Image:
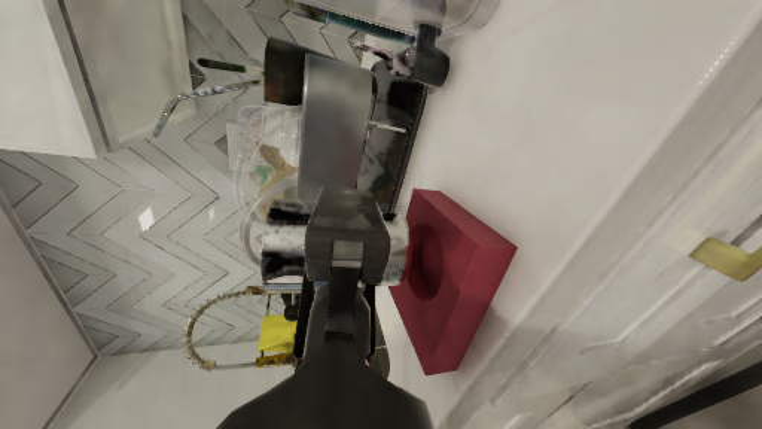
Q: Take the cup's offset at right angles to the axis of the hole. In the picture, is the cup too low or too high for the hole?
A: It's too high in the picture.
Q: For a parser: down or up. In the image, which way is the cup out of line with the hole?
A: up
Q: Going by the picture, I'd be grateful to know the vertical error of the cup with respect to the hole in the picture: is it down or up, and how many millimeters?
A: Up, 9.0 mm
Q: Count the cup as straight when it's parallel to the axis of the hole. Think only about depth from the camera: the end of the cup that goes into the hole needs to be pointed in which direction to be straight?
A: Away from the camera
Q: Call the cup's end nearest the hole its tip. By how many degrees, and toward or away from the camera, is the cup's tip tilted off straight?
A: 7 degrees, toward the camera.
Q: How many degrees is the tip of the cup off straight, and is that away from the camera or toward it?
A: 7°, toward the camera
